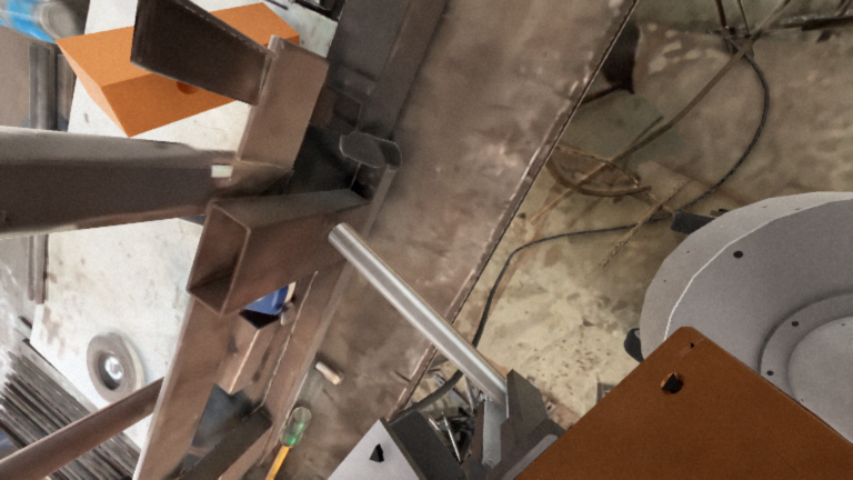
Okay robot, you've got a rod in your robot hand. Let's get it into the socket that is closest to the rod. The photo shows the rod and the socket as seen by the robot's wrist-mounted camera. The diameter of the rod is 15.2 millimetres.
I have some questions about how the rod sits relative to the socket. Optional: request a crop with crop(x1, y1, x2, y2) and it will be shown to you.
crop(150, 20, 440, 310)
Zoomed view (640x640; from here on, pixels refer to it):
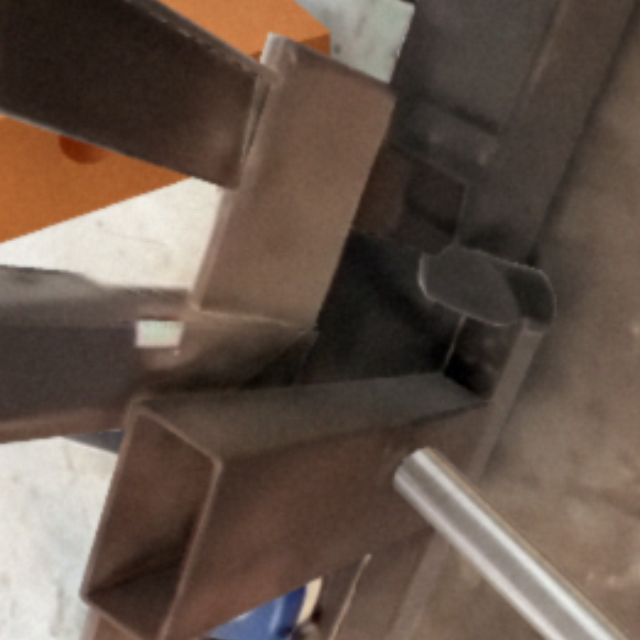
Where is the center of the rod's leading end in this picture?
[414, 467]
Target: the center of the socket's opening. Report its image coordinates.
[89, 138]
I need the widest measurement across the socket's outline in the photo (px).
60 px
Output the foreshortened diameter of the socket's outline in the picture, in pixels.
51 px
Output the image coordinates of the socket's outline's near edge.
[69, 118]
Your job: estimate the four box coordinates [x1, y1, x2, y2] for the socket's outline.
[59, 112, 118, 163]
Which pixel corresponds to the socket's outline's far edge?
[108, 156]
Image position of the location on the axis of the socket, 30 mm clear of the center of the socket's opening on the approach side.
[154, 201]
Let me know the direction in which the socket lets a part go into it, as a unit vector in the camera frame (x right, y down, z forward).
[-0.72, -0.67, 0.15]
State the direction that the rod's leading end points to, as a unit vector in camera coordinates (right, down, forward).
[-0.71, -0.62, 0.33]
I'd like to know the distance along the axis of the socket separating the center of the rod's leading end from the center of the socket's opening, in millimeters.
140.1 mm
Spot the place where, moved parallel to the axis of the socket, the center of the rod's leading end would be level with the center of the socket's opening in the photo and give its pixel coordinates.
[96, 156]
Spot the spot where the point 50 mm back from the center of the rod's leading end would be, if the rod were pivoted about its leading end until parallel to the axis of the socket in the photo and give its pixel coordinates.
[544, 593]
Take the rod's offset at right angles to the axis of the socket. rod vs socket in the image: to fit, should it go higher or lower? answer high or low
high
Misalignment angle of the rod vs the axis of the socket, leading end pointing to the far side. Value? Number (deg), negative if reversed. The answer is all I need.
11
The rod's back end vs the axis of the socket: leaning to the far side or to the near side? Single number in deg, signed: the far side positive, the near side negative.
-11
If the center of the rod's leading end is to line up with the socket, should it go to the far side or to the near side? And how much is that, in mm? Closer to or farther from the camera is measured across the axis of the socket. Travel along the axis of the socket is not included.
near side, 5.9 mm
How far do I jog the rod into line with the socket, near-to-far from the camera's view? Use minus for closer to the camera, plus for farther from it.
-5.9 mm
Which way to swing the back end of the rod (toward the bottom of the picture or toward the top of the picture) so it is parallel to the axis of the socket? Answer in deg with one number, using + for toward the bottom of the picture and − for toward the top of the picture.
0
